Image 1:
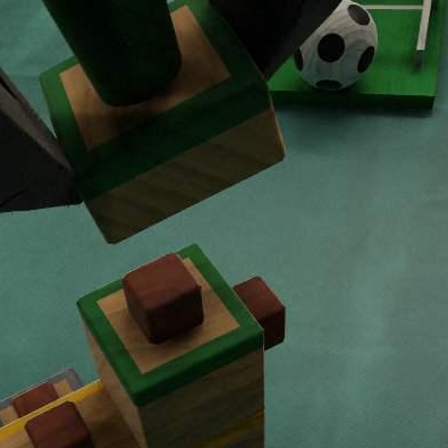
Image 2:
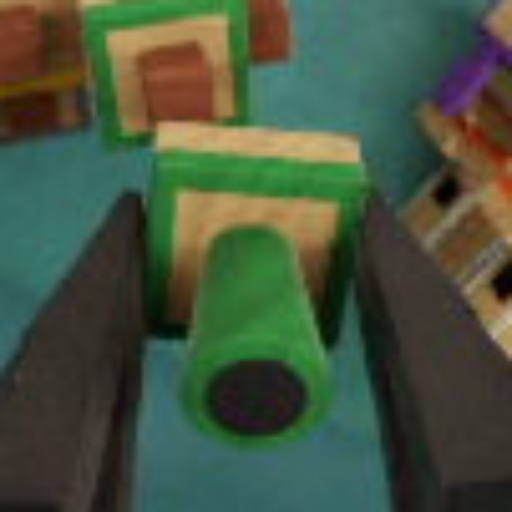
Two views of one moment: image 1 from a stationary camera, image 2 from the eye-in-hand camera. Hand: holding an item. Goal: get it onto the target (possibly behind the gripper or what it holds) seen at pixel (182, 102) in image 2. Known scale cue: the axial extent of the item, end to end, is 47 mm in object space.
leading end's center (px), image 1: (171, 152)
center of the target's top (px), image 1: (160, 279)
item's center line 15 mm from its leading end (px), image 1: (141, 79)
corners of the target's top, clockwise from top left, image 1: (120, 272), (173, 247), (202, 285), (147, 312)
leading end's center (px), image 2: (246, 213)
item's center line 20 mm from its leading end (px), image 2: (250, 280)
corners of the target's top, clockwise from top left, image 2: (144, 79), (212, 67), (218, 125), (153, 137)
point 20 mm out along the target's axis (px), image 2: (202, 159)
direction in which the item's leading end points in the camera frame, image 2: [0.02, -0.44, 0.90]
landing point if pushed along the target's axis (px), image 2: (208, 114)
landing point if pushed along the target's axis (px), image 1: (188, 280)

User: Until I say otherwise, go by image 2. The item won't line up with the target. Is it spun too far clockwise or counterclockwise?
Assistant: It's spun 11° too far clockwise.

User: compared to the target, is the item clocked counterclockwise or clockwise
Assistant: clockwise

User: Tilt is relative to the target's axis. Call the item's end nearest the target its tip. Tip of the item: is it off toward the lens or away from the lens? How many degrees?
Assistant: Away from the lens, 10°

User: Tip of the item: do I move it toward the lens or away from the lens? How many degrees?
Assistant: Toward the lens, 10°

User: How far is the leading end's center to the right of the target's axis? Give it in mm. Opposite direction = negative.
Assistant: 3.8

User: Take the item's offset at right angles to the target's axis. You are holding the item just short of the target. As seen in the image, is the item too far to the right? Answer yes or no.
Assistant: Yes

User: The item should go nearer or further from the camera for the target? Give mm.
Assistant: Nearer, 4.4 mm.

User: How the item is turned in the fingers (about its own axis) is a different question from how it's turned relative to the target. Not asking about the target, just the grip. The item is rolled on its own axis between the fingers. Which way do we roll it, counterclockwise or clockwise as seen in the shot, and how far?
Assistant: Counterclockwise, 9°

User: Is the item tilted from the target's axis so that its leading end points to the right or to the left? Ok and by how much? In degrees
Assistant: right, 9 deg

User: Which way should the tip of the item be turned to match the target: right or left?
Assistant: Left

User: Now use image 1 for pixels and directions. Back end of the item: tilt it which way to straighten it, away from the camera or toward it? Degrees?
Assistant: Toward the camera, 3°

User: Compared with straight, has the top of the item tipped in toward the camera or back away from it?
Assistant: It has tipped 3 degrees back away from the camera.
